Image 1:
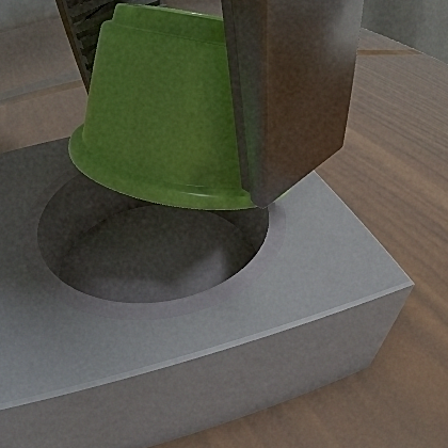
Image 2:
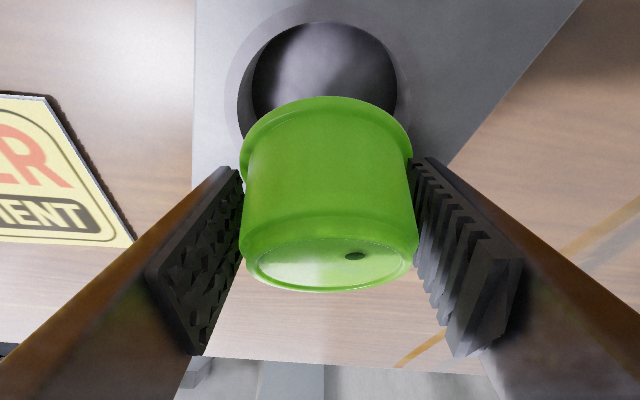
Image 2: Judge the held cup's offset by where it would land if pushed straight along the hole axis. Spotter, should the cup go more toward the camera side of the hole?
Yes
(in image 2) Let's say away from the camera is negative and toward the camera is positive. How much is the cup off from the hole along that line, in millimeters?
-9.6 mm
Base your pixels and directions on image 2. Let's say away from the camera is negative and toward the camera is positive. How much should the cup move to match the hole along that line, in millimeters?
+9.6 mm
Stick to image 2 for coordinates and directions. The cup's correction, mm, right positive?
-0.9 mm
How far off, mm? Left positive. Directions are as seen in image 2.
-0.9 mm
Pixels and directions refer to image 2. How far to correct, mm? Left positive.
0.9 mm
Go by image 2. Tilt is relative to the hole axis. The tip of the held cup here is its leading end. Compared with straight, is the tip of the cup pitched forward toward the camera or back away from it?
The tip is pitched forward toward the camera.
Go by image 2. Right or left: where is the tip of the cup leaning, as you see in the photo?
left
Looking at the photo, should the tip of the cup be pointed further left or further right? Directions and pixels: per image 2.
It should be pointed further right.
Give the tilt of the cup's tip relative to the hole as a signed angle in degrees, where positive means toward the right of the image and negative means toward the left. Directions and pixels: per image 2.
-2°
